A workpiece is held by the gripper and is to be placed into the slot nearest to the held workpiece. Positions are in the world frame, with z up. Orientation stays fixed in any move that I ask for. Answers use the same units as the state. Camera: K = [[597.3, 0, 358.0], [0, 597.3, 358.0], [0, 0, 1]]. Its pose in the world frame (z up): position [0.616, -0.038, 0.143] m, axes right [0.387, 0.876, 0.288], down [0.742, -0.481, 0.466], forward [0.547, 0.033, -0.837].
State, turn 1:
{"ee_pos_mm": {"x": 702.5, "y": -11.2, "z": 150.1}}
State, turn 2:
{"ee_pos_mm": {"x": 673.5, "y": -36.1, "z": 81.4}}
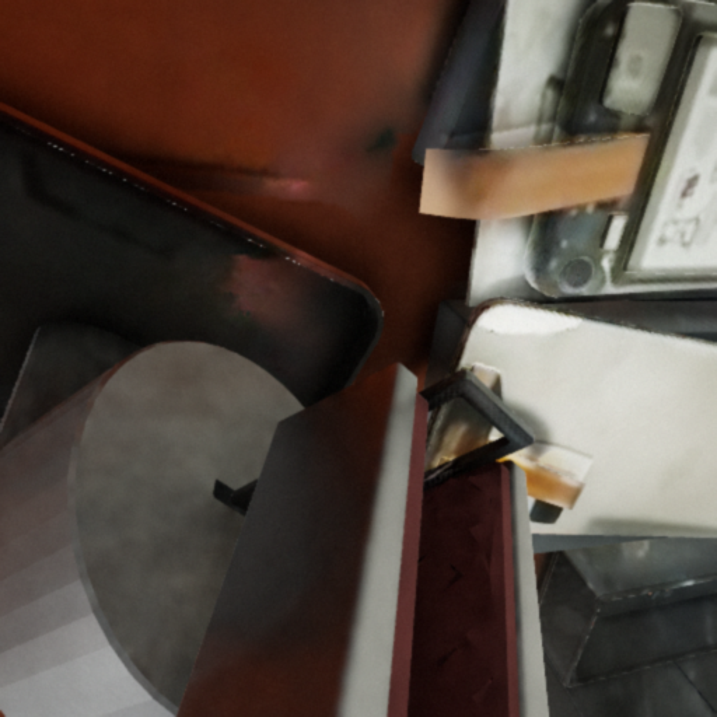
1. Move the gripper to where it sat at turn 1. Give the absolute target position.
{"x": 702.5, "y": -11.2, "z": 150.1}
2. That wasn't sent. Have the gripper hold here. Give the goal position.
{"x": 673.5, "y": -36.1, "z": 81.4}
